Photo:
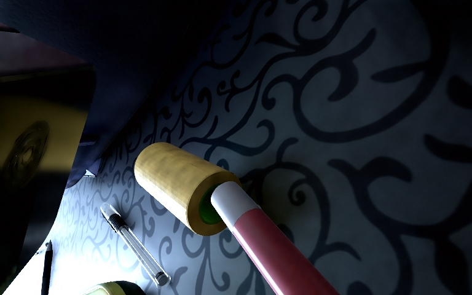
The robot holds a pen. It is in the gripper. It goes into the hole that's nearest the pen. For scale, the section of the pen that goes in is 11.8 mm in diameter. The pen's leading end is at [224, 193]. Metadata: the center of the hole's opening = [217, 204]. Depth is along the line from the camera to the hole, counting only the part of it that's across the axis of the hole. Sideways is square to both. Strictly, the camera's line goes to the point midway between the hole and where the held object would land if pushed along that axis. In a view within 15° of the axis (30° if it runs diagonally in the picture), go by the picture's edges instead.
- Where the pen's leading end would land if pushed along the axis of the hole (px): [207, 183]

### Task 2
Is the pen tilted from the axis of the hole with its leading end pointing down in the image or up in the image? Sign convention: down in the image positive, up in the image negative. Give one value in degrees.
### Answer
-15

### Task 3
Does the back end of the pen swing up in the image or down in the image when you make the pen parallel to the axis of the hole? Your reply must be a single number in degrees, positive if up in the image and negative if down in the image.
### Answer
15
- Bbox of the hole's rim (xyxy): [200, 185, 232, 222]
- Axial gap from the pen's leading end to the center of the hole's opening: 10.4 mm
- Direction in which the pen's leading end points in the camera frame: [-0.51, -0.45, 0.73]
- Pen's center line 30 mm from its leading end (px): [277, 259]

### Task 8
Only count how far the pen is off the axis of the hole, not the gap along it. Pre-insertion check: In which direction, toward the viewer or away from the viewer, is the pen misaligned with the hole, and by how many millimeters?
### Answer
Toward the viewer, 10.0 mm

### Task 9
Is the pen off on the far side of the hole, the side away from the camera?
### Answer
No
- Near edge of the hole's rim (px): [204, 196]
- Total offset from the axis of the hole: 11.1 mm
